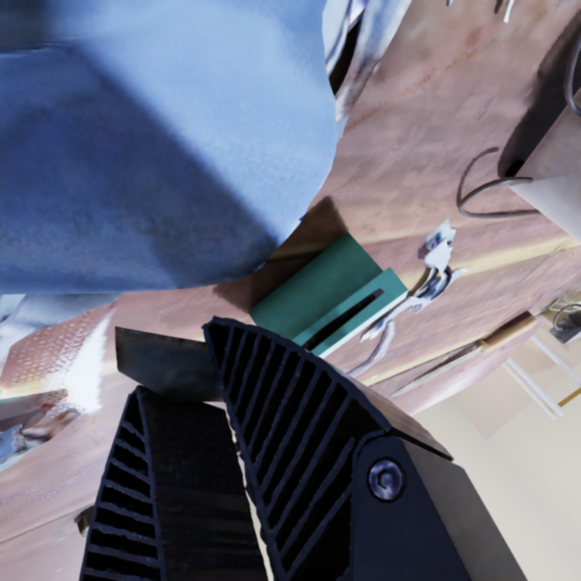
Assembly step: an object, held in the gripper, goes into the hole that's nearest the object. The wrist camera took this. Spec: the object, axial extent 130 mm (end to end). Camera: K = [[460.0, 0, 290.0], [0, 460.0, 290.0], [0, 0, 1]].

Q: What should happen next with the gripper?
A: Tilt the object's back end 17 degrees to the right and 4 degrees toward the bottom of the picture, pivoting on its leading end. Shift the object 13.5 mm to the left and 17.6 mm toward the top of the picture. Then slide it straight in.
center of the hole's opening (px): [334, 325]
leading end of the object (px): [367, 367]
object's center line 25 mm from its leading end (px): [343, 365]
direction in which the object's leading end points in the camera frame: [0.49, 0.17, 0.86]
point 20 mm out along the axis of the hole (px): [328, 322]
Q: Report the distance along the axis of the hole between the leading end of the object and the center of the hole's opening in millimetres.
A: Can't tell exactly from nearly end-on: roughly 0 to 17 mm. A look from the side would settle it.
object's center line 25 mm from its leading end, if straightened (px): [364, 370]
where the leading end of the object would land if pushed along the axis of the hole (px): [367, 367]
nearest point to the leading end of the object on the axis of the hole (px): [334, 325]
